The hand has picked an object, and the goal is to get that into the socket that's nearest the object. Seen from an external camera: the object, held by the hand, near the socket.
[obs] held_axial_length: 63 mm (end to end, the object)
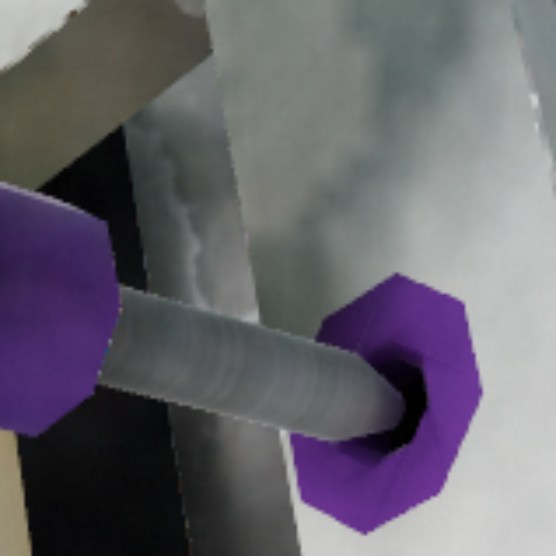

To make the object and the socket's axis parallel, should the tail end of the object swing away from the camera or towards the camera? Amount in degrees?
2° towards

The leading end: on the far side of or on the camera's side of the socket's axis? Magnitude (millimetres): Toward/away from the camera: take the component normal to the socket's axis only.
2.6 mm to the camera's side

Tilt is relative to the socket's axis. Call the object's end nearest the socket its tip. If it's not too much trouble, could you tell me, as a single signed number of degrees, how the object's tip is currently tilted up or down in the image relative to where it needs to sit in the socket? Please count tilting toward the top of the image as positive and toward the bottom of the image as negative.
+4°

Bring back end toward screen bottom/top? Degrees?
Toward screen top, 4°
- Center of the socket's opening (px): (380, 403)
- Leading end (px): (393, 410)
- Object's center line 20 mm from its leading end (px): (160, 348)
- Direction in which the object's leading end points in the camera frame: [0.70, 0.11, 0.70]
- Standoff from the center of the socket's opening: 1.1 mm
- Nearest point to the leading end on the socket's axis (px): (369, 399)
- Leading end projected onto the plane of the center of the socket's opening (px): (404, 414)
